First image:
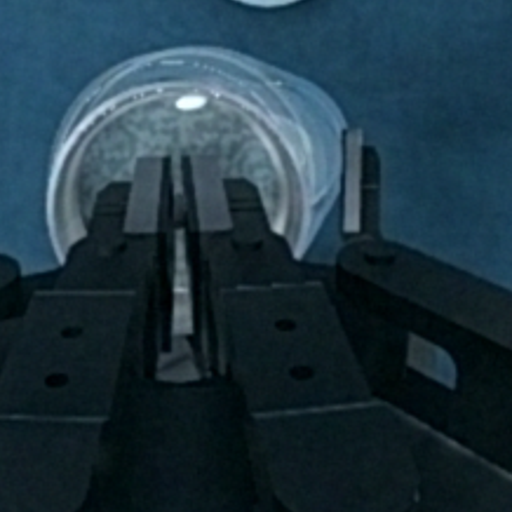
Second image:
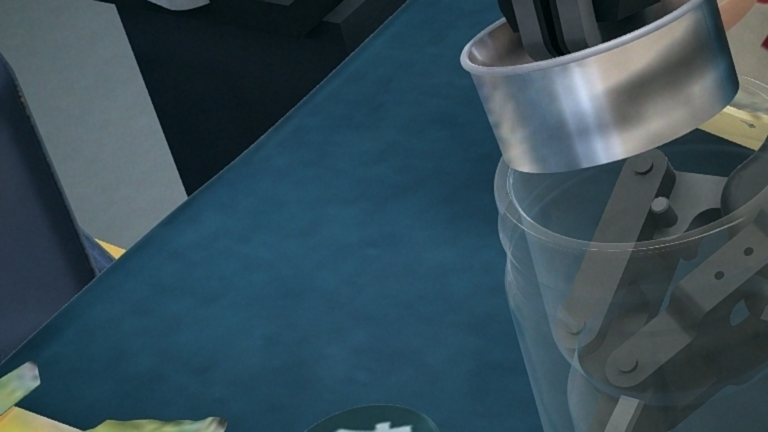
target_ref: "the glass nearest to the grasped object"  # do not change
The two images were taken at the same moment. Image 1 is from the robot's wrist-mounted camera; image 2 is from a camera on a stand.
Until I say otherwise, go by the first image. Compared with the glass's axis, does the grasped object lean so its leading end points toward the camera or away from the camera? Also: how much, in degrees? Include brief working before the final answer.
Leading end at (178, 185)
30 mm back along its center line: (178, 226)
If it were straight, that would be at (137, 199)
The difference has a component of 29.0 px toward the camera
At about 5.27 px/mm, that's 29.0 / 5.27 = 5.5 mm
Its rear end leans asin(5.5 / 30) = 11° that way, so its leading end points away from the camera
=> away, 11 degrees

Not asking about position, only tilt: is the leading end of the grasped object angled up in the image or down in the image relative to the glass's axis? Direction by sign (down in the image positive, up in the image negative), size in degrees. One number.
-13

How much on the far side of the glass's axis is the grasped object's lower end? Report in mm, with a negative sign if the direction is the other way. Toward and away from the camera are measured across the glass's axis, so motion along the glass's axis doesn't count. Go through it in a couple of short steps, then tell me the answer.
The first image: leading end at (178, 185), glass at (171, 186)
The second image: leading end at (620, 119), glass at (646, 155)
Let g be the gap along the axis, d the offset away from the first image's camera, and s the offset downward in the first image
s ≈ 0.4 mm
In the first image it looks -1.4 mm out along the axis: 0.27 g + 0.96 d = -1.4
In the second image it looks 7.8 mm out along the axis: 0.82 g - 0.18 d + 0.54 s = 7.8
Solving: g = 8.4 mm, d = -3.8 mm
=> -3.8
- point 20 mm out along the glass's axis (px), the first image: (146, 194)
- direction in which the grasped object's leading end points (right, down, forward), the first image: [-0.01, -0.24, 0.97]
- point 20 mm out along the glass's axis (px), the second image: (628, 70)
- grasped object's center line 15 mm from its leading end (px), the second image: (596, 48)
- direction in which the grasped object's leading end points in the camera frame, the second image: [0.34, 0.89, 0.30]
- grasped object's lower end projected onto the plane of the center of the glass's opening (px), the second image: (628, 154)
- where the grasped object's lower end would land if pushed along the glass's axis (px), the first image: (187, 182)
